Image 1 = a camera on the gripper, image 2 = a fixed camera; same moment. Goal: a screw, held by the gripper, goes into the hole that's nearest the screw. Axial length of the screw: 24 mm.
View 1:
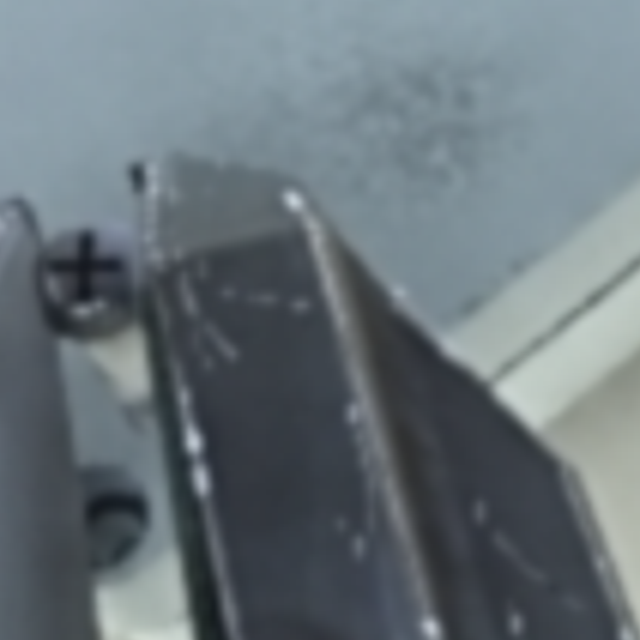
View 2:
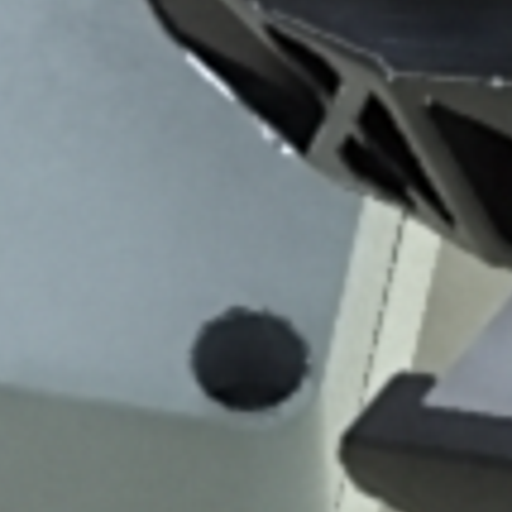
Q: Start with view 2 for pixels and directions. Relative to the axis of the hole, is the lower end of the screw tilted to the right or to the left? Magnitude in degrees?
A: Can't tell exactly from this view: probably between 0° and 34° right. A closer look or another angle would help.
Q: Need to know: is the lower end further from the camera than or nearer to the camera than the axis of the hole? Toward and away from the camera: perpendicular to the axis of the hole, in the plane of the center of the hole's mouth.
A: Further
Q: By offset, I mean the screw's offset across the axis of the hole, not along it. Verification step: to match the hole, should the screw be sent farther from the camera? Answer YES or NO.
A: NO
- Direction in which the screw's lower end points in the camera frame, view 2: [0.07, 0.67, 0.74]
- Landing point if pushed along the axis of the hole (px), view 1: (192, 469)
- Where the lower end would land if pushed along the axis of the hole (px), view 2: (294, 267)
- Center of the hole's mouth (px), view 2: (249, 358)
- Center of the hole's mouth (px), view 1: (95, 516)
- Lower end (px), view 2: (295, 134)
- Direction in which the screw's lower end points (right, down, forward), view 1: [0.28, 0.39, 0.87]
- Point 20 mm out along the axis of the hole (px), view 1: (41, 454)
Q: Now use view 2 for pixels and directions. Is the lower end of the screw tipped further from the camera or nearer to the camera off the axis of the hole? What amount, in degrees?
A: Hard to tell from this view: probably between 28° nearer and 6° further. I'd look again from closer, or from another side.
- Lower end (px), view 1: (160, 414)
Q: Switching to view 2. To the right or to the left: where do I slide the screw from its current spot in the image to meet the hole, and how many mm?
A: To the left, 3.1 mm
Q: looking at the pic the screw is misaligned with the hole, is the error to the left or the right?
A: to the right
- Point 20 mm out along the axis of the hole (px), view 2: (248, 195)
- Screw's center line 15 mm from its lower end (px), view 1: (117, 327)
